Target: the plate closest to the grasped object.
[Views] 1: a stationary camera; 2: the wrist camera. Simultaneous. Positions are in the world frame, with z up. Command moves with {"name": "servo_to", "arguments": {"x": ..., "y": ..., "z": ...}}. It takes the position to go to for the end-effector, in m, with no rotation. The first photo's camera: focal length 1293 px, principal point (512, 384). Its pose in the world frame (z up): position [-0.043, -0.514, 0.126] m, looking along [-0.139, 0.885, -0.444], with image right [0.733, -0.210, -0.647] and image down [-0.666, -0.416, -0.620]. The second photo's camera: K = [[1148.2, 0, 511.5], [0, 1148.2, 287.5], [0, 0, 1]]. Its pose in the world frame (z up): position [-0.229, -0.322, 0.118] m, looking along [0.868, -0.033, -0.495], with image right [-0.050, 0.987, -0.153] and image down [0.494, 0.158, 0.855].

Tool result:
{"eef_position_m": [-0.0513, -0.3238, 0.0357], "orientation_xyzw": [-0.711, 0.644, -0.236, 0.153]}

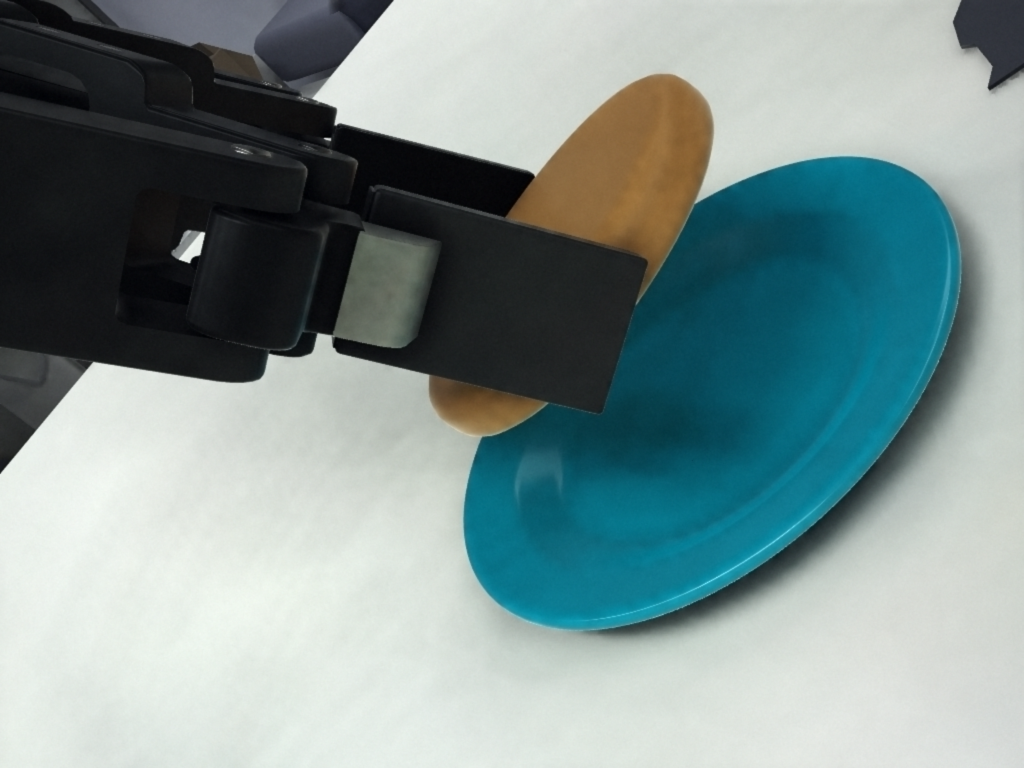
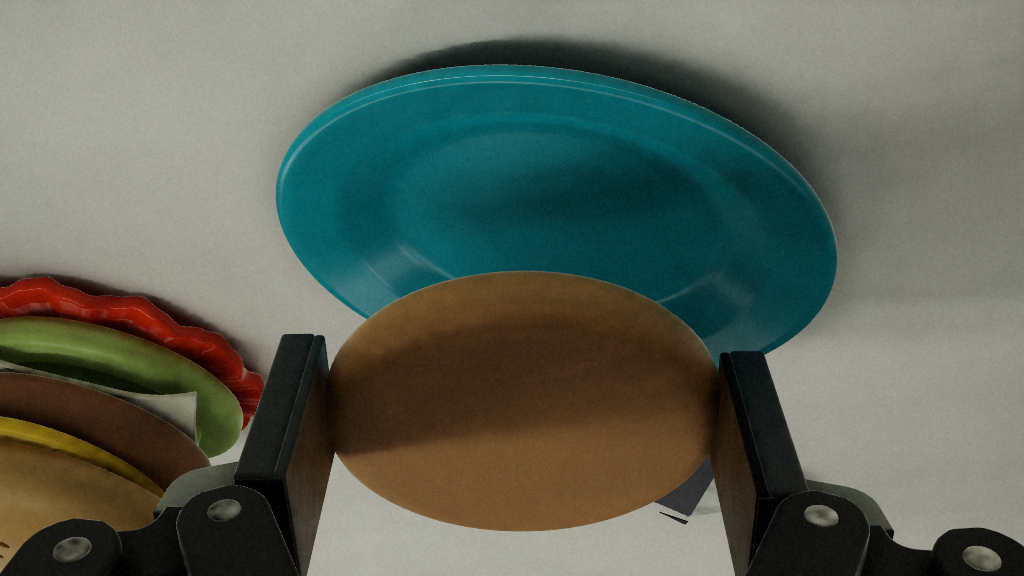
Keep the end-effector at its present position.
{"name": "servo_to", "arguments": {"x": -0.0513, "y": -0.3238, "z": 0.0357}}

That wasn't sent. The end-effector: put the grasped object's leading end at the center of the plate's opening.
{"name": "servo_to", "arguments": {"x": -0.0514, "y": -0.3234, "z": 0.0095}}
